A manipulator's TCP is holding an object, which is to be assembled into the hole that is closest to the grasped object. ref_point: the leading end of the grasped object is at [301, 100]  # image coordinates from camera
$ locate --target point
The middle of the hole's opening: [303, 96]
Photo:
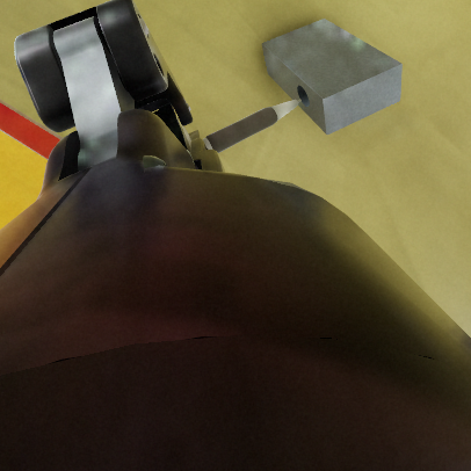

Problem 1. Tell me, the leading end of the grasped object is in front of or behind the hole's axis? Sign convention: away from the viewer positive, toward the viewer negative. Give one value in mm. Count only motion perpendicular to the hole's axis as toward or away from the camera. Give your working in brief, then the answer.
Leading end at [301, 100], hole at [303, 96]
Gap along the axis ≈ 4.7 mm
Pushed straight in, it lands at [308, 96]
Its miss has a component of 4.4 px toward the viewer
Scale that way ≈ 0.61 px/mm
Offset = 4.4 / 0.61 = 7.2 mm
Answer: -7.2
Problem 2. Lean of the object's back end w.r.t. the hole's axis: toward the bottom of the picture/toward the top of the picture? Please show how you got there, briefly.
Leading end at [301, 100]
50 mm back along its center line: [221, 140]
If it were straight, that would be at [217, 137]
The difference has a component of 4.1 px toward the bottom of the picture
At about 1.96 px/mm, that's 4.1 / 1.96 = 2.1 mm
Its back end leans asin(2.1 / 50) = 2° that way, so its leading end points toward the top of the picture
Answer: Down
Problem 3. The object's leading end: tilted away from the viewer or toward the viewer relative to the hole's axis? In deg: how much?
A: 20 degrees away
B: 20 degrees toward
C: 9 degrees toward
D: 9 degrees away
D
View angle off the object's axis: 62 degrees
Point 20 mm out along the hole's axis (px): [272, 109]
